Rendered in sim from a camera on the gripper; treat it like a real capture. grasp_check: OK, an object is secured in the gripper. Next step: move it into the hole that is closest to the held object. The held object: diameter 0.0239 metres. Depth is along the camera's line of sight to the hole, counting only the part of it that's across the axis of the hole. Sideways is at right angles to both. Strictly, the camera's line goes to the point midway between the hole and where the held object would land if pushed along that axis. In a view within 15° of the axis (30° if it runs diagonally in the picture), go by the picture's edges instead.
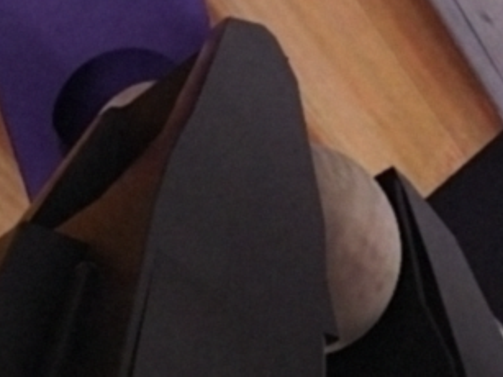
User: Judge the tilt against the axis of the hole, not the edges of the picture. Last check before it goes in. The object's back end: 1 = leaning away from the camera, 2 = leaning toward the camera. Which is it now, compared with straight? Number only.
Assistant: 2

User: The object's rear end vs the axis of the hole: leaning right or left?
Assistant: right

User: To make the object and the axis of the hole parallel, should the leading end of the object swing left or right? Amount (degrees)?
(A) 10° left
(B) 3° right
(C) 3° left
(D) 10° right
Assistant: D

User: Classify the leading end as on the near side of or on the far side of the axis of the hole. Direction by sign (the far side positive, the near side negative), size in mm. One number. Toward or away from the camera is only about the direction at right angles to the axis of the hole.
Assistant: -0.5

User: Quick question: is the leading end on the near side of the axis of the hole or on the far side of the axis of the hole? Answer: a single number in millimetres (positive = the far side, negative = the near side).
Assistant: -0.5

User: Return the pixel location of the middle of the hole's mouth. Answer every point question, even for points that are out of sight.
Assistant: (127, 117)

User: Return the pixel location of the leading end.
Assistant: (153, 150)

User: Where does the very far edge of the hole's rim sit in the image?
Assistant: (154, 175)

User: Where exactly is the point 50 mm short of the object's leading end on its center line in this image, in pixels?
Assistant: (298, 242)

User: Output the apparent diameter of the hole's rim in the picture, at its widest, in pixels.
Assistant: 149 px

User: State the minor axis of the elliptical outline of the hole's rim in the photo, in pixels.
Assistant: 132 px

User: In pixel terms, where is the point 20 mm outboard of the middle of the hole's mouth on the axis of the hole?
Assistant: (147, 162)

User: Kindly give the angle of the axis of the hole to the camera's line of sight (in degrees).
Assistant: 25°

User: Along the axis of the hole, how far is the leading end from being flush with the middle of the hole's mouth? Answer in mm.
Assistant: 18.1 mm

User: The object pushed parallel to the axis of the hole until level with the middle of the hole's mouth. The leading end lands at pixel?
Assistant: (134, 110)
